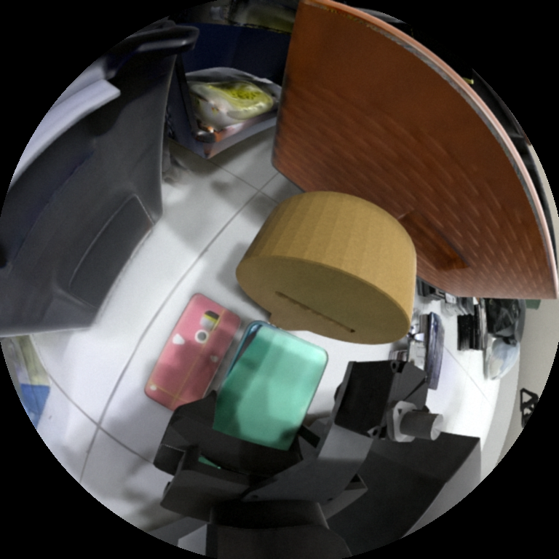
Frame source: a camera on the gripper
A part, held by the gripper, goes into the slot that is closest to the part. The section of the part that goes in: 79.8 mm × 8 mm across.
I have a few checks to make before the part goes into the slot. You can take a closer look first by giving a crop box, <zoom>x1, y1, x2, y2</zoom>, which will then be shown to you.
<zoom>170, 220, 410, 460</zoom>
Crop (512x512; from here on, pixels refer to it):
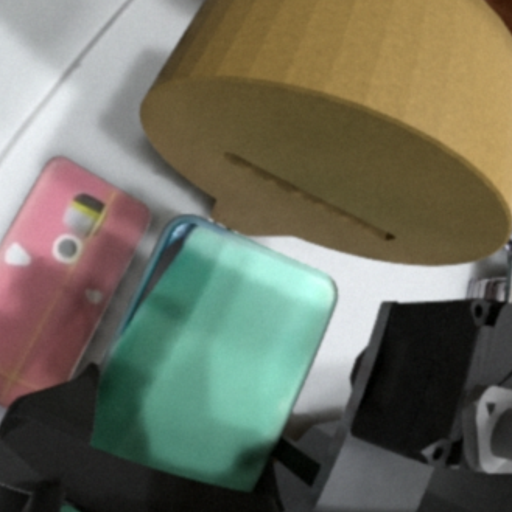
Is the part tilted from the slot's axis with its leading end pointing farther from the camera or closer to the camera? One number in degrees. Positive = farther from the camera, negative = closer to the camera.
-1
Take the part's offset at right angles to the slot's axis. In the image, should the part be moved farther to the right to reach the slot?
Yes
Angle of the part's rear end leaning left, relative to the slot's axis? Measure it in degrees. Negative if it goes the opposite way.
0
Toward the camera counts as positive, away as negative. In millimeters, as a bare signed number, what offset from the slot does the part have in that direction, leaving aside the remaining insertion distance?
-10.0
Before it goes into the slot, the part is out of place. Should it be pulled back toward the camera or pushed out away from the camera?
Pulled back
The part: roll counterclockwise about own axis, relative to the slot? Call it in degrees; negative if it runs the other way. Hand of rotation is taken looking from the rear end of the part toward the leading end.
1
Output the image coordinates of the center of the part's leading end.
[263, 246]
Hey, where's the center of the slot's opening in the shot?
[314, 200]
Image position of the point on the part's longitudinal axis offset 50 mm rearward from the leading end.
[214, 357]
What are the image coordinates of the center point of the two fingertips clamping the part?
[178, 410]
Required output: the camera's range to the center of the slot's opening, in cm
17.0 cm
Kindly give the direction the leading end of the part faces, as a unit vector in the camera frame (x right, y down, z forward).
[0.39, -0.84, 0.38]
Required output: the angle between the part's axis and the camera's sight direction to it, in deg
81 deg
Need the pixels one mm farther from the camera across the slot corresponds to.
0.8
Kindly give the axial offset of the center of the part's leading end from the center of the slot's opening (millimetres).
22.9 mm
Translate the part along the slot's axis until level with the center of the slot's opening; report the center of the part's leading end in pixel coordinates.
[283, 196]
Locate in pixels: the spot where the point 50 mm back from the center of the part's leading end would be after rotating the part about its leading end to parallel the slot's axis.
[214, 357]
